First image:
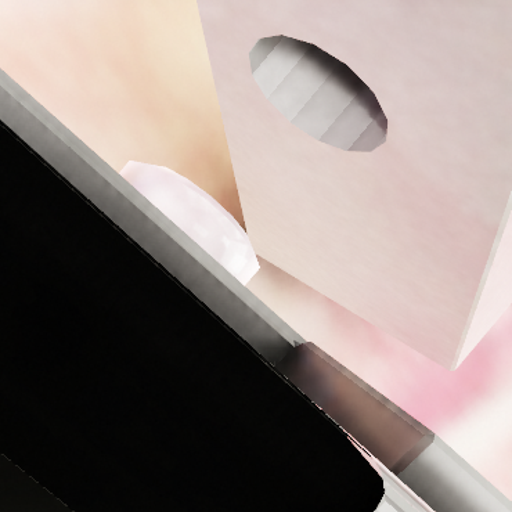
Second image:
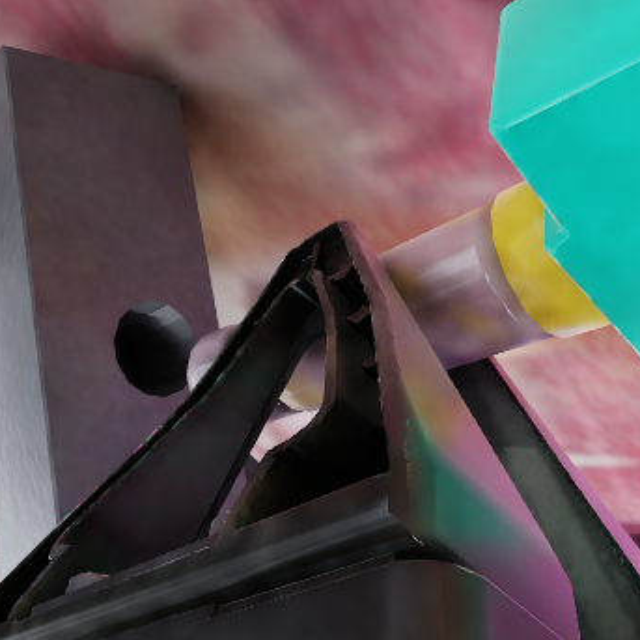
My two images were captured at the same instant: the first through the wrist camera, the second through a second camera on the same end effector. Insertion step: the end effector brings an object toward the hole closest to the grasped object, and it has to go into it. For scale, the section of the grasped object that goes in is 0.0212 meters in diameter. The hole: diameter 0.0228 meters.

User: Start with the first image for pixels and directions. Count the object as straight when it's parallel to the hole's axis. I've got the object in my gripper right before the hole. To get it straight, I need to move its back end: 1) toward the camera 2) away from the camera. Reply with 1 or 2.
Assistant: 1
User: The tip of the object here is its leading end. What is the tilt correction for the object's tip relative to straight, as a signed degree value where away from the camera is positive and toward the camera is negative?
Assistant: +4°
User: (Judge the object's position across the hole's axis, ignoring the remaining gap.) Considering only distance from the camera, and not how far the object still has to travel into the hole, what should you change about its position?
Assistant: Move it farther from the camera
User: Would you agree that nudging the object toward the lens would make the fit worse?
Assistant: Yes
